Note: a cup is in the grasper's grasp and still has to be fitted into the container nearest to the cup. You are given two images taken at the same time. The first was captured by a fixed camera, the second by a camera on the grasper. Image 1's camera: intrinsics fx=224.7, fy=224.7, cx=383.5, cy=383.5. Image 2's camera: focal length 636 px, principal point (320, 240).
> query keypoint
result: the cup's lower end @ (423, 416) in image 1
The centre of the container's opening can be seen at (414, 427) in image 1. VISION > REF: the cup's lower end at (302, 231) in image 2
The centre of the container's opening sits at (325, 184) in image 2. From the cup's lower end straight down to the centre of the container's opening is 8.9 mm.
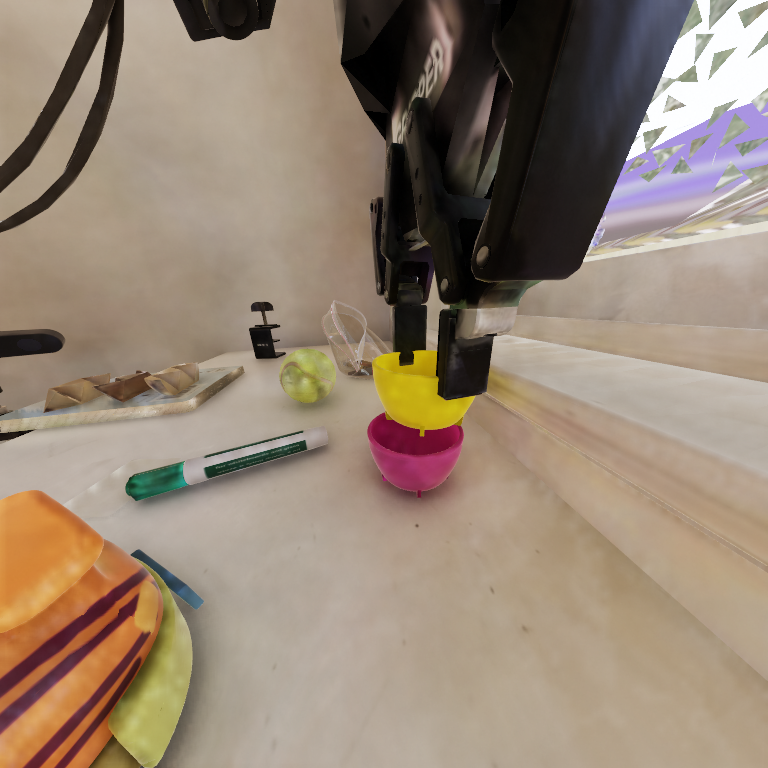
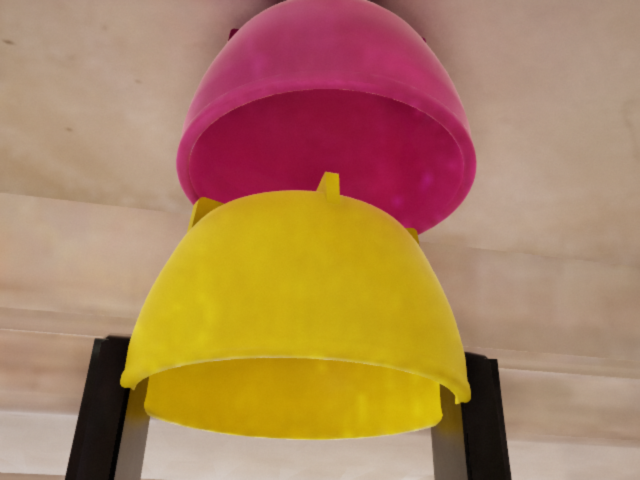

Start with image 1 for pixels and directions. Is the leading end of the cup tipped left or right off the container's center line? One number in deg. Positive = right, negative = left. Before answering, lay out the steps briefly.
Leading end at (423, 416)
30 mm back along its center line: (425, 368)
If it were straight, that would be at (424, 368)
The difference has a component of 1.4 px right
At about 1.83 px/mm, that's 1.4 / 1.83 = 0.8 mm
Its rear end leans asin(0.8 / 30) = 2° that way, so its leading end points left
So: -2
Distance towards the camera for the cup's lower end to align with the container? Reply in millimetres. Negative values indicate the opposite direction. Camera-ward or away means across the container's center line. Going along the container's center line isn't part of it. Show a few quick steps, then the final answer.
Image 1: leading end at (423, 416), container at (414, 427)
Image 2: leading end at (302, 231), container at (325, 184)
Let g be the gap along the axis, d the offset away from image 1's camera, and s the offset to the right in image 1
s ≈ 5.3 mm
In image 1 it looks 6.4 mm out along the axis: 0.86 g + 0.51 d - 0.01 s = 6.4
In image 2 it looks -4.6 mm across the axis (right is positive): 0.86 d - 0.51 s = -4.6
Solving: g = 8.8 mm, d = -2.2 mm
So: -2.2
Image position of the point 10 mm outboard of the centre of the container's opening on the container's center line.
(414, 412)
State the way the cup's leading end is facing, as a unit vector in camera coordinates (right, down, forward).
[0.01, 0.94, 0.34]
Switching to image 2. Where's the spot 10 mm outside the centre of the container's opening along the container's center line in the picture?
(325, 228)
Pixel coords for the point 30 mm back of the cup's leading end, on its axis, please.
(296, 381)
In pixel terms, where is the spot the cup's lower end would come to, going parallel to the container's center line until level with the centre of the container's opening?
(303, 194)
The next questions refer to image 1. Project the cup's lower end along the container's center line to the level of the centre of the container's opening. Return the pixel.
(422, 429)
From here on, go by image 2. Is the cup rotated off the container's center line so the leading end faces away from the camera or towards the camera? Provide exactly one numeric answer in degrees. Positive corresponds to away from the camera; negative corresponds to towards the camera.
-1
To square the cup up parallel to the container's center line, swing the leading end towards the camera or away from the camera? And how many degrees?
away, 1°
